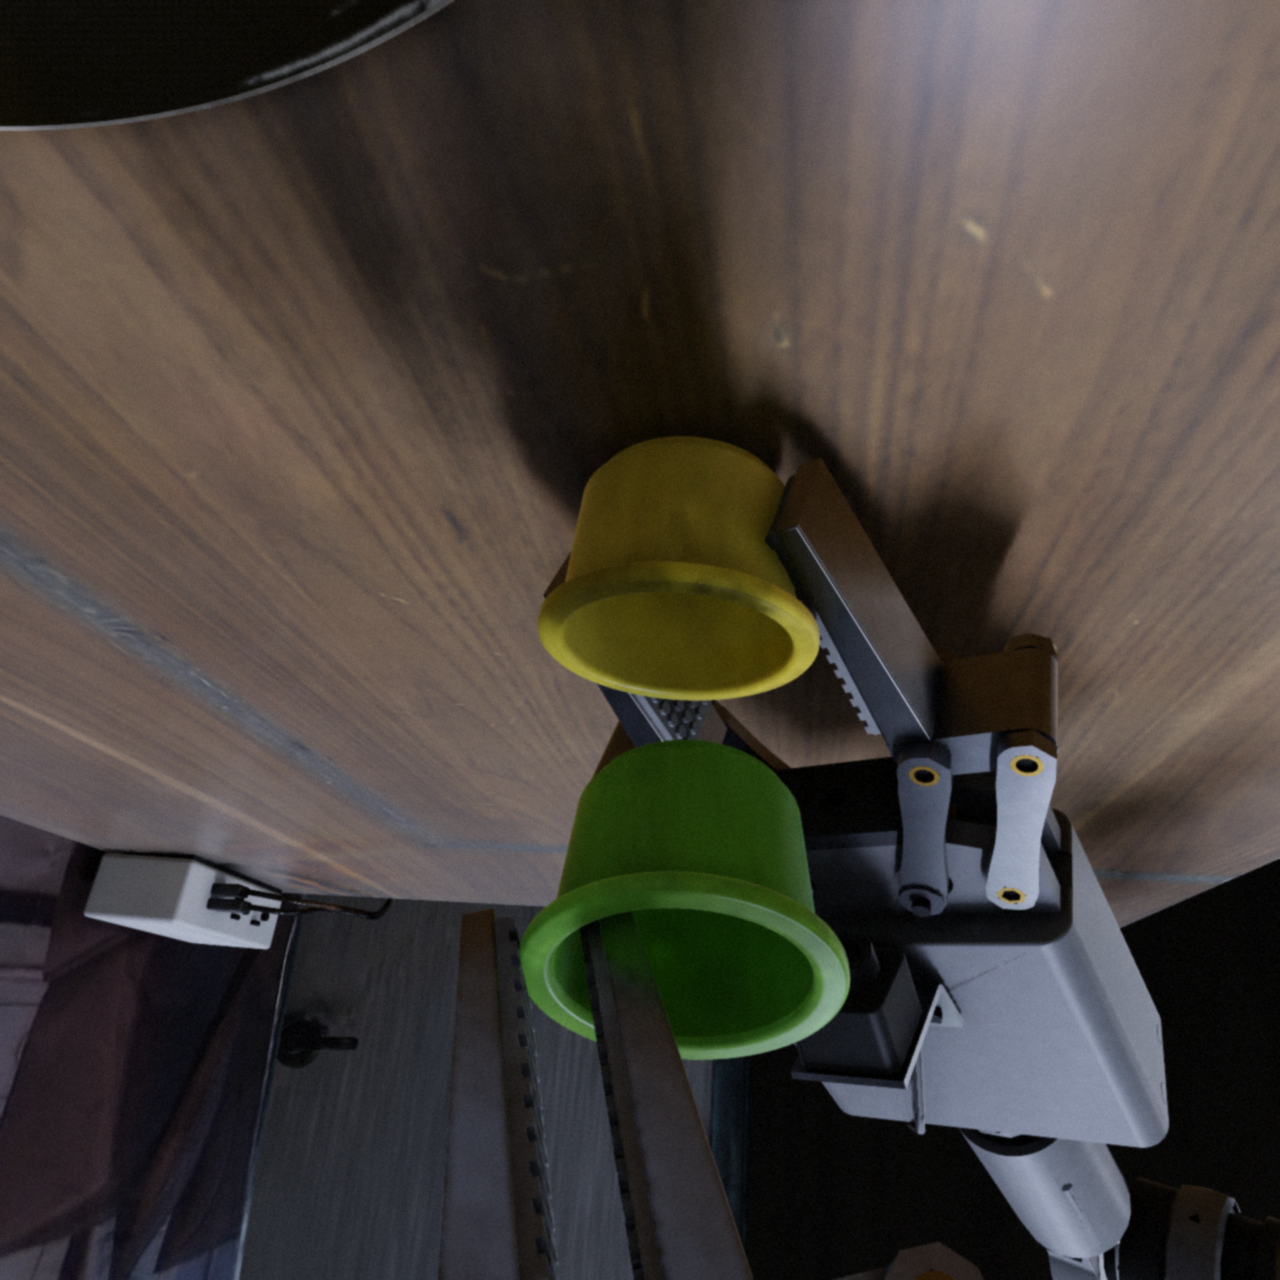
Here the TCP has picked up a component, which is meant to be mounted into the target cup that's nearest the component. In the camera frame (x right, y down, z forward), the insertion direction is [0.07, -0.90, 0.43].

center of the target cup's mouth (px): [676, 648]
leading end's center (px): [688, 807]
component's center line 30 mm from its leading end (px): [682, 960]
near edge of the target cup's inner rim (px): [677, 592]
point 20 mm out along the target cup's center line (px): [670, 745]
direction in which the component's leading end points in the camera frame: [0.07, -0.65, 0.75]
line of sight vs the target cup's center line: 65.0°
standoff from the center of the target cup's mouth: 32 mm
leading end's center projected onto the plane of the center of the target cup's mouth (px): [696, 649]

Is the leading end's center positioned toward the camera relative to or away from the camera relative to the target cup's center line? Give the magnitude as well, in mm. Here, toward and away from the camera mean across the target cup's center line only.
0 mm

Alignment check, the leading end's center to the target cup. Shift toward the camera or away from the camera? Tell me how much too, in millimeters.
0 mm

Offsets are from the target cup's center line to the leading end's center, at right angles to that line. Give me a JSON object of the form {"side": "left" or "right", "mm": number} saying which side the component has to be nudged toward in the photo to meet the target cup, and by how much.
{"side": "left", "mm": 4}

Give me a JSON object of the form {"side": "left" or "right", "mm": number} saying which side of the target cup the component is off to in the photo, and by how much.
{"side": "right", "mm": 4}

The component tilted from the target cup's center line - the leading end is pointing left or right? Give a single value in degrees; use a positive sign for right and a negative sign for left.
-0.1

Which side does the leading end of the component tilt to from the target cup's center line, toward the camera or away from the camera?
away

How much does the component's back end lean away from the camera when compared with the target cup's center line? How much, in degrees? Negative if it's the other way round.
-23.6
